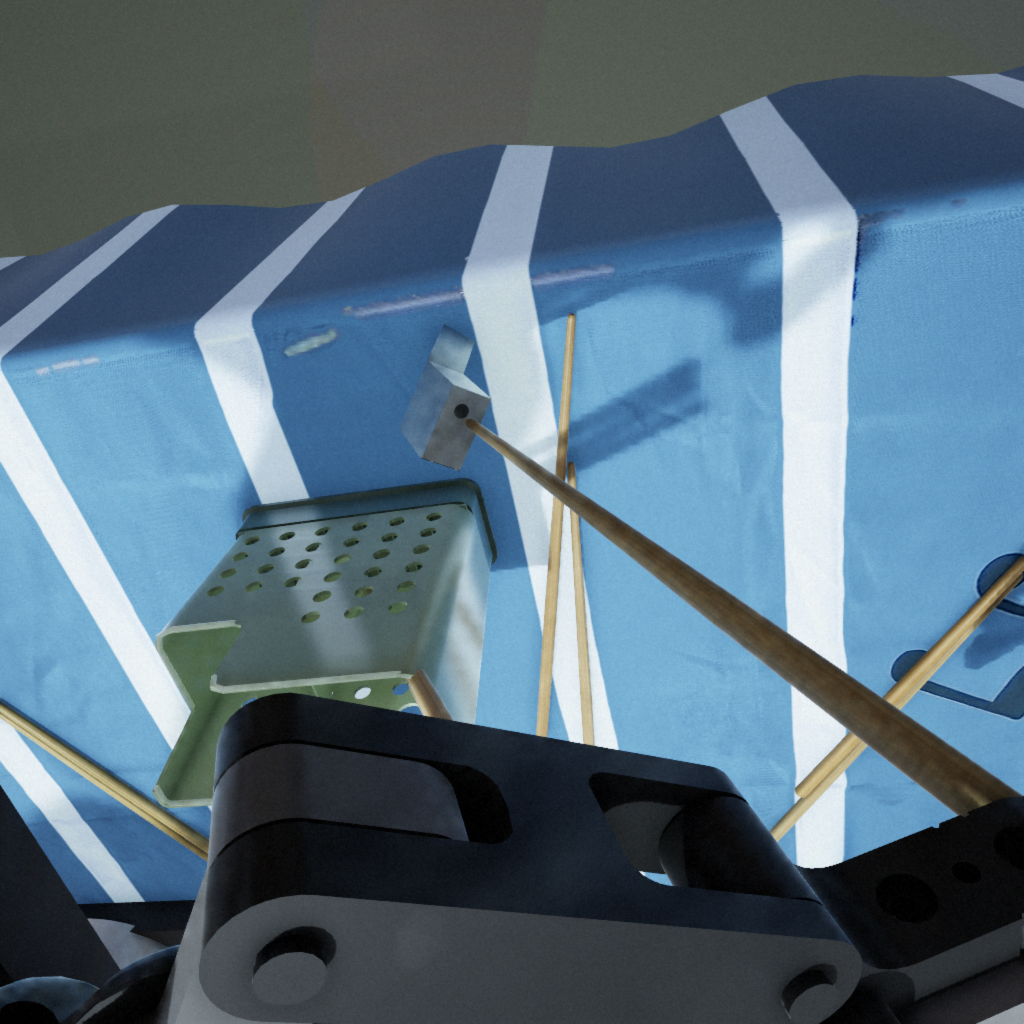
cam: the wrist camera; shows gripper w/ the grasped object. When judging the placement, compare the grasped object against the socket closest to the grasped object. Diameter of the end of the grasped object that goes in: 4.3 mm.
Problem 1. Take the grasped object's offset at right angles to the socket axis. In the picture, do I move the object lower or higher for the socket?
Move it higher in the picture.
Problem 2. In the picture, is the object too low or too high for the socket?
It's too low in the picture.
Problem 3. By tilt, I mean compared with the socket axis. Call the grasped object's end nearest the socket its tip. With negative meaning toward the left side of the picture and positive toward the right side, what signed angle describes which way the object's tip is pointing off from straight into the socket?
-2°
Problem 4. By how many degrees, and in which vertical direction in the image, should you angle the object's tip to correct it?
3° up
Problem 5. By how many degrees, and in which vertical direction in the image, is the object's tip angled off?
3° down
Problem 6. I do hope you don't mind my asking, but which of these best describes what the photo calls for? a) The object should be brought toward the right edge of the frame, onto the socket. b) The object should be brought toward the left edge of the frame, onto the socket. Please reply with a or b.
b
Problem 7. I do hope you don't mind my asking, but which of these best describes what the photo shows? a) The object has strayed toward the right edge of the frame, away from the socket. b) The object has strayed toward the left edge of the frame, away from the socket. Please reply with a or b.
a
